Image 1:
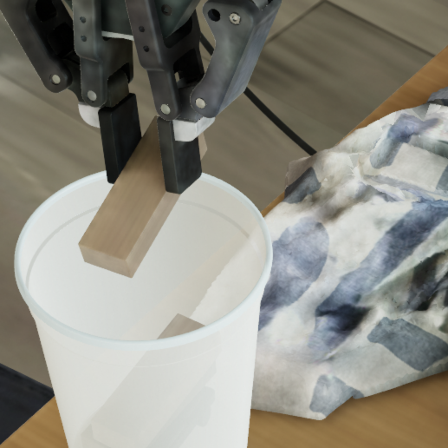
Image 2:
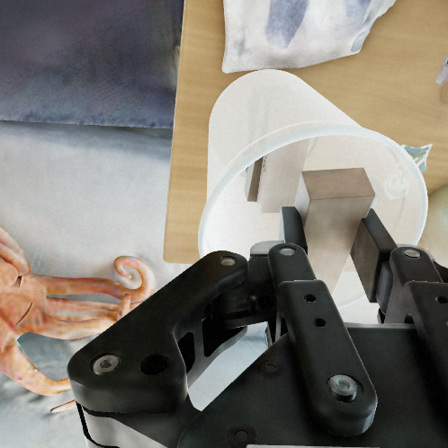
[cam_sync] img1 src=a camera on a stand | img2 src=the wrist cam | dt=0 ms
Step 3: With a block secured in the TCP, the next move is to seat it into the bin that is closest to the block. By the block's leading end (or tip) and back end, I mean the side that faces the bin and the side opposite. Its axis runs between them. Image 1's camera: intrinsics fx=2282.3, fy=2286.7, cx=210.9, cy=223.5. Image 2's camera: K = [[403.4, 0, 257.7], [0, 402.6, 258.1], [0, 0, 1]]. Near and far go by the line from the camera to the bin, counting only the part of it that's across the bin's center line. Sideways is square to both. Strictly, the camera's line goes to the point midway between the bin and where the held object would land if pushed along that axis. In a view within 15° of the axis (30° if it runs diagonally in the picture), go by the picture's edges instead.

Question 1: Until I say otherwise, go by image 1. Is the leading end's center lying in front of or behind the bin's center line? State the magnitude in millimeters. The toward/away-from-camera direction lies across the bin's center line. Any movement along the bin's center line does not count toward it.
Behind, 16.5 mm
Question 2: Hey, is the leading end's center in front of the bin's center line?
No
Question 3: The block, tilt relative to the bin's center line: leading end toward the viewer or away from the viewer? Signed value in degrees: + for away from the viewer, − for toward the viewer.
12
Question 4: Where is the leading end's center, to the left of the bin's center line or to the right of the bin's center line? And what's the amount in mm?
Right, 3.2 mm
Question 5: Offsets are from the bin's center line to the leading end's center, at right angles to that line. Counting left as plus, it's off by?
-3.2 mm
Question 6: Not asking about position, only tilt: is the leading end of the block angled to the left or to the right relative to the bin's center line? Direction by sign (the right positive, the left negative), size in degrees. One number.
7
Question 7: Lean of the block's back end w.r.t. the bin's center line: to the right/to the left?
Left
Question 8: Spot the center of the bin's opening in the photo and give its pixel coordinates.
[143, 251]
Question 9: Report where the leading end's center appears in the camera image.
[146, 205]
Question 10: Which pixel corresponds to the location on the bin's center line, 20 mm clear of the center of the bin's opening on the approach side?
[140, 218]
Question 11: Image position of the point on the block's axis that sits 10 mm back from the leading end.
[142, 192]
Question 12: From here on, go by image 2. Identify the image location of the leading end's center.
[314, 231]
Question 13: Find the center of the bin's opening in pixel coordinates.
[315, 240]
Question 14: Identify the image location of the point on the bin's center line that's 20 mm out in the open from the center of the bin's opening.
[327, 267]
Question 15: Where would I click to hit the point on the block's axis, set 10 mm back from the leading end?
[320, 249]
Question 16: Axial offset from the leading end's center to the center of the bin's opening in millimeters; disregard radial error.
12.4 mm
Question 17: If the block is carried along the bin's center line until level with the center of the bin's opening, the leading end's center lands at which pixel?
[307, 215]
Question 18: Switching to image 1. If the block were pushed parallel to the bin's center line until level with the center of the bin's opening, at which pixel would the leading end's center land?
[148, 225]
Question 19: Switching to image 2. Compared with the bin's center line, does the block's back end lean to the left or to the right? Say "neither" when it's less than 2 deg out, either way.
Left
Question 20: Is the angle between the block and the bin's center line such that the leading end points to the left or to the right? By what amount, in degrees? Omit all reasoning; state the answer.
Right, 6 deg
